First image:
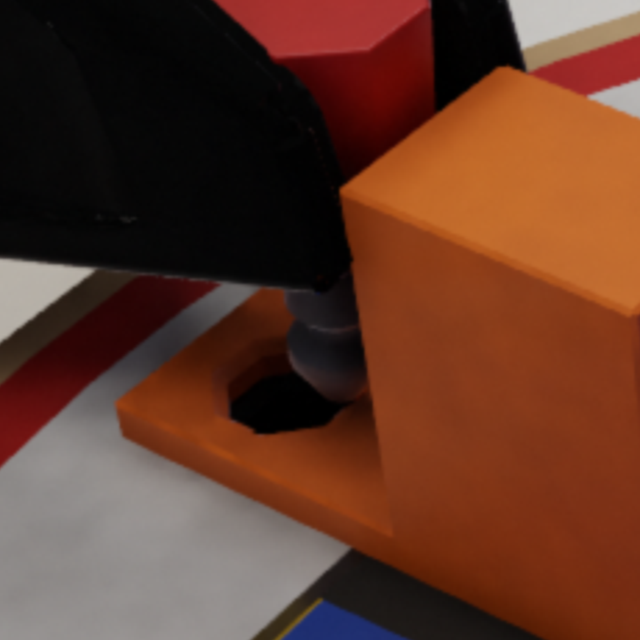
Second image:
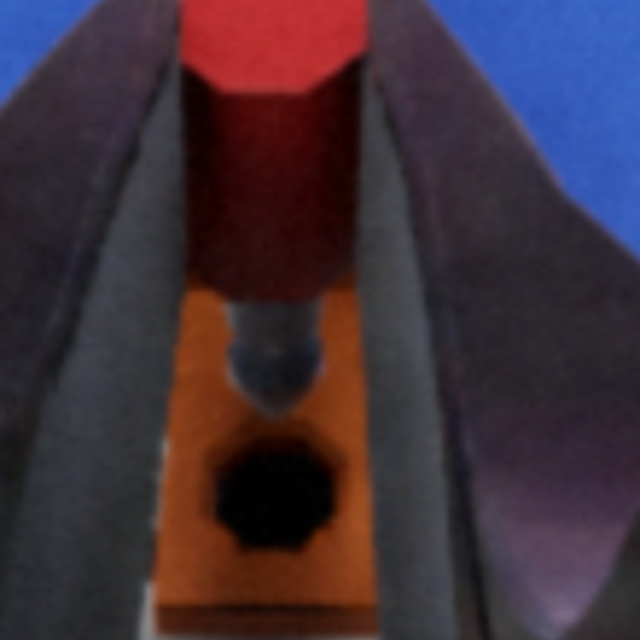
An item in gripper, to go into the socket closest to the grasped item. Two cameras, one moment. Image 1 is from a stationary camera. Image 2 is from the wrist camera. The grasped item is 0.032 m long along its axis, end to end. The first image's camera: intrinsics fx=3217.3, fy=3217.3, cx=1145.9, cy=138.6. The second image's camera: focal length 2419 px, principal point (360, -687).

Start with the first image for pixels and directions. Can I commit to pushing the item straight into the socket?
No. Swing the item's upper end 4° left and 4° farther from the camera, pivoting on its leading end. Move the item 3 mm left and 3 mm farther from the camera. Then push it straight in.
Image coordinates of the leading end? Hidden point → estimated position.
(342, 391)
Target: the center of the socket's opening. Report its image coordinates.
(289, 382)
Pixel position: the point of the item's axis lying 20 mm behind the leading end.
(325, 143)
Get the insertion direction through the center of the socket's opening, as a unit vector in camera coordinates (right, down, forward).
[-0.02, 0.79, 0.61]
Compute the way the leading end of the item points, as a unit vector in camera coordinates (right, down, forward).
[-0.11, 0.76, 0.64]
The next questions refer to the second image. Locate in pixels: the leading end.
(276, 405)
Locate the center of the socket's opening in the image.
(273, 485)
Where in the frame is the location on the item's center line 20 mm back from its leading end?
(271, 166)
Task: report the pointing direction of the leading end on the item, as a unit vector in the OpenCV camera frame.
[0.00, 0.91, 0.42]
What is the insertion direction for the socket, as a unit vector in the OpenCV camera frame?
[0.00, 0.86, 0.51]
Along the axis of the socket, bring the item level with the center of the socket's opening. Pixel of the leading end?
(277, 419)
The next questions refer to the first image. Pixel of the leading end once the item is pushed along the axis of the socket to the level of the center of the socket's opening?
(345, 408)
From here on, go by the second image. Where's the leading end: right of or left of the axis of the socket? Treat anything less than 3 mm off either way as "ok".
ok
